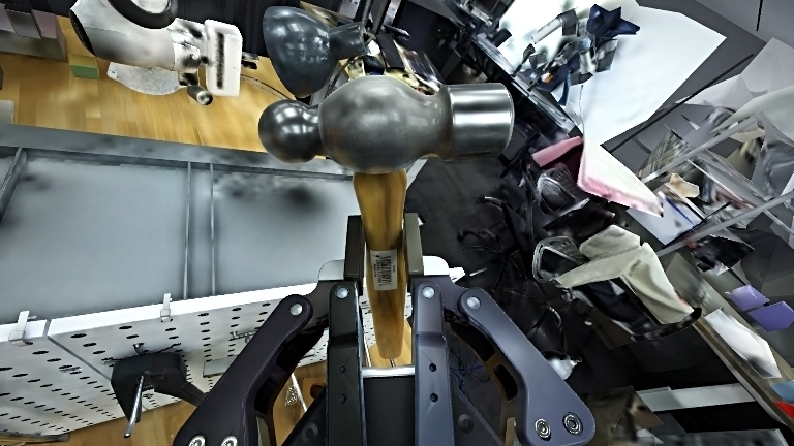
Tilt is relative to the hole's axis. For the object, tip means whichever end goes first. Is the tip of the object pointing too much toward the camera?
No

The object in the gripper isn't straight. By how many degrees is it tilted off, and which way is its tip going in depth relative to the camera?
22.6°, tip away from the camera

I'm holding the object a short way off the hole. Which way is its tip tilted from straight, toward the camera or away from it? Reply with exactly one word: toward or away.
away

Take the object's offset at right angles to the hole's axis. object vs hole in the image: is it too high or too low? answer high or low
low

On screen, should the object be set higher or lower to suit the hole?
higher

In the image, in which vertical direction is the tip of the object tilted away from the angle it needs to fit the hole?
Down

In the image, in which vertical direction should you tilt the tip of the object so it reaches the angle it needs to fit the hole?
Up

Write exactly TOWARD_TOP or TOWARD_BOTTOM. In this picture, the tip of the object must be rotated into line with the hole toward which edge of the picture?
TOWARD_TOP

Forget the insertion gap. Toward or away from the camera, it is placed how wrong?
Too far away from the camera

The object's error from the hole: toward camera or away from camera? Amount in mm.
Away from camera, 4.3 mm.

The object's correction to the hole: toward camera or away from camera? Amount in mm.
Toward camera, 4.3 mm.
